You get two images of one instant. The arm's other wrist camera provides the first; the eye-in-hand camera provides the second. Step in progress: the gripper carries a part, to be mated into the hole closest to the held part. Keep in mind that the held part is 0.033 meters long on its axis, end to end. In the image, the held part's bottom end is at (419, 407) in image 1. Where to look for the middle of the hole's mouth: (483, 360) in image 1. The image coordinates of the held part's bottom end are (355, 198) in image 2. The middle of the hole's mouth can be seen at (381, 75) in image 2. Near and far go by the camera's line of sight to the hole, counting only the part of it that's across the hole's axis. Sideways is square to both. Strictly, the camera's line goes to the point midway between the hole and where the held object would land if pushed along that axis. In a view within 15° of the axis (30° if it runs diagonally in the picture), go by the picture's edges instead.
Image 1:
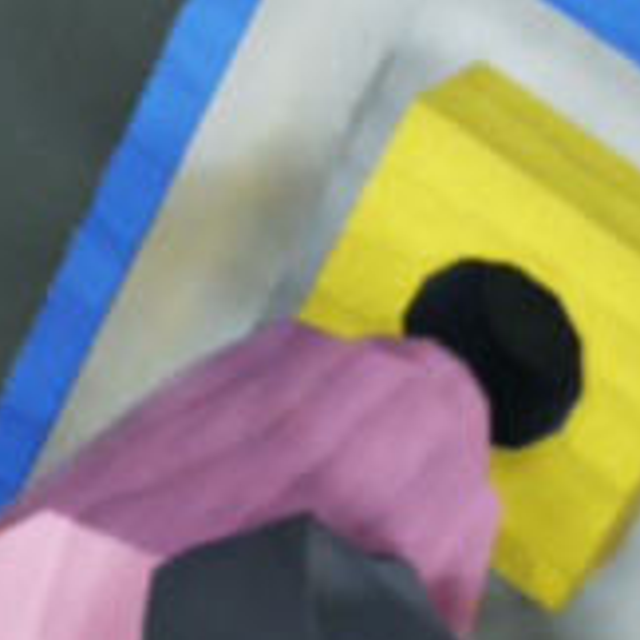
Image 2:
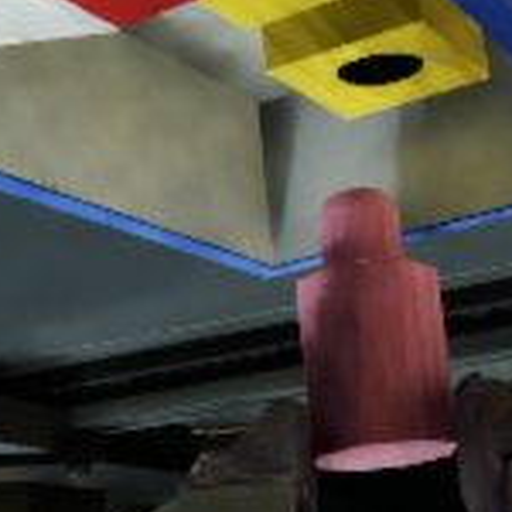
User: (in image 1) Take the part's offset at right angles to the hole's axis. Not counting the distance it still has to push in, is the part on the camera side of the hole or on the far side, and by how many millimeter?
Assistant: On the camera side, 5.3 mm.
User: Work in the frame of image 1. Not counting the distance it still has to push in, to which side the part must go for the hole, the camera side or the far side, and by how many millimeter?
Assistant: To the far side, 5.3 mm.
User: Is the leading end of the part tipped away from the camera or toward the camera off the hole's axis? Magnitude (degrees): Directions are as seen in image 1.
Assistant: away, 0.1°
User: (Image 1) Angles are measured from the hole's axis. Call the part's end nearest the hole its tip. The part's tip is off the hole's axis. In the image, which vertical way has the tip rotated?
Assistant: Up
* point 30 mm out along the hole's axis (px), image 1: (218, 566)
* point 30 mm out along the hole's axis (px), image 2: (411, 298)
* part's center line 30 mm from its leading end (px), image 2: (382, 432)
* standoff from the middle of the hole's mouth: 16.1 mm
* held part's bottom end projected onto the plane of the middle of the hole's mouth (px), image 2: (341, 82)
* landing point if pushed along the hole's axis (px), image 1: (546, 308)
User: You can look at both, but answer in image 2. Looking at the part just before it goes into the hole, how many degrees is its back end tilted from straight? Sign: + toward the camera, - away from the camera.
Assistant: +3.1°
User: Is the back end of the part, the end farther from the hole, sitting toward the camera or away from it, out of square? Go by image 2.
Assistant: Toward the camera
